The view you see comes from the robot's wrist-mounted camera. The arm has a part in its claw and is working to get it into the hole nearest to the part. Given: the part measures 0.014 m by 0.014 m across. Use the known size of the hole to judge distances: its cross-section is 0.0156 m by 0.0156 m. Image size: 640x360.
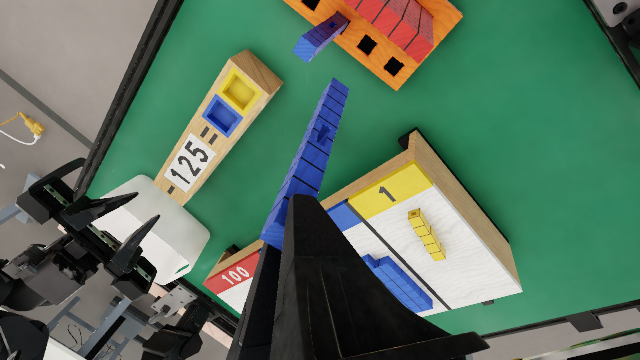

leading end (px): (336, 90)
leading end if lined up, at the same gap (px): (338, 87)
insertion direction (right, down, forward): [0.27, -0.56, 0.78]
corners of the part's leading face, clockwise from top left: (333, 77), (349, 88), (338, 102), (323, 91)
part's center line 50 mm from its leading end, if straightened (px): (317, 118)
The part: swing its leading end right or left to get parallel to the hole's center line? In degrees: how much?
right, 4 degrees
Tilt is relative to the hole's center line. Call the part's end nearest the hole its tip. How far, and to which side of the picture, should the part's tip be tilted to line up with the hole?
4° to the right
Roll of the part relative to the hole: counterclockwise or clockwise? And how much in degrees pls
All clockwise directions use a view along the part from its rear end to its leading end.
clockwise, 1 degree
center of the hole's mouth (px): (366, 45)
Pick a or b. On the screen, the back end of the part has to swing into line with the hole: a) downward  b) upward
b
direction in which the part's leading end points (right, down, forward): [0.19, -0.63, 0.75]
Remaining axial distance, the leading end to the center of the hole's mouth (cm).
Can't tell exactly when looking along the axis: probably 11.6 to 15.4 cm. A side view would settle it.
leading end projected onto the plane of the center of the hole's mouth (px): (364, 47)
